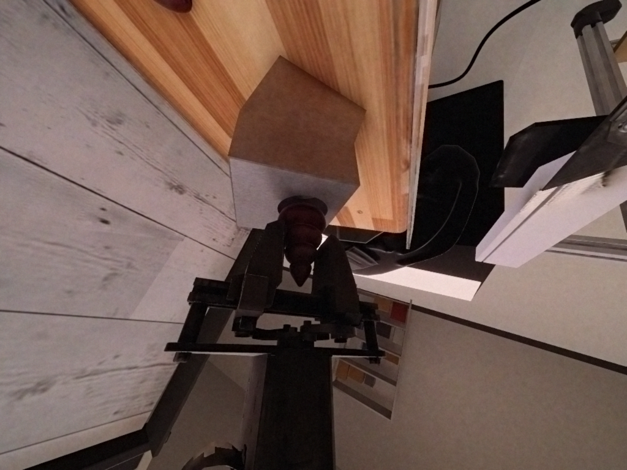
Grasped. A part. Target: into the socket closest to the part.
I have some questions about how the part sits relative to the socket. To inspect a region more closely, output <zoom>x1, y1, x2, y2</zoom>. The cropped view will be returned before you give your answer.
<zoom>230, 180, 380, 330</zoom>
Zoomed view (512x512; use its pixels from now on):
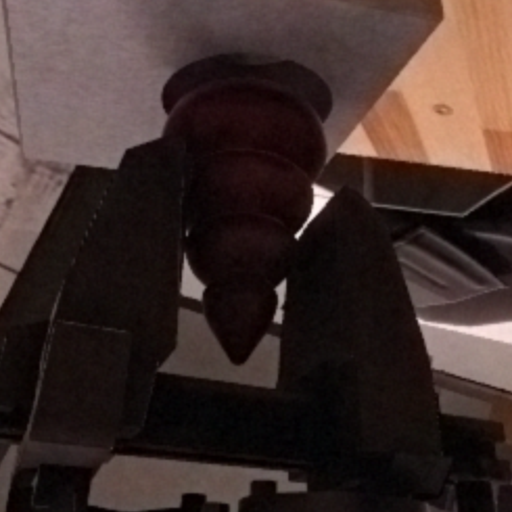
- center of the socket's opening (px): [247, 105]
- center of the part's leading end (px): [245, 123]
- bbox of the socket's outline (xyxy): [161, 52, 332, 146]
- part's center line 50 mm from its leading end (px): [238, 350]
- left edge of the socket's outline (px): [161, 103]
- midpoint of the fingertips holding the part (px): [246, 195]
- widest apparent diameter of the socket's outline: 171 px
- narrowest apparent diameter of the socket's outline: 94 px
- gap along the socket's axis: 5 mm
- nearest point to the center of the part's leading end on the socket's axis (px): [247, 123]
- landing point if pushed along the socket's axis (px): [245, 105]
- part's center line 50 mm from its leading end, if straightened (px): [240, 362]

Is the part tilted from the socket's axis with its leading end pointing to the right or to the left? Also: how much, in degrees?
0°

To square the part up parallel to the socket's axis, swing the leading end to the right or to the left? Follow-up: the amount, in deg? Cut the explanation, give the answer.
0°

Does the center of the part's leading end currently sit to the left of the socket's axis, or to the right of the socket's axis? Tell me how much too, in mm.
0 mm

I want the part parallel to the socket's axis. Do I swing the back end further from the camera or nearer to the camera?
further

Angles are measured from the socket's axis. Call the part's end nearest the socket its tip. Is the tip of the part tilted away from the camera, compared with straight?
Yes

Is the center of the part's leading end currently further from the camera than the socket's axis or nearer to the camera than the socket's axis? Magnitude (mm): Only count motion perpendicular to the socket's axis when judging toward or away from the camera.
0 mm
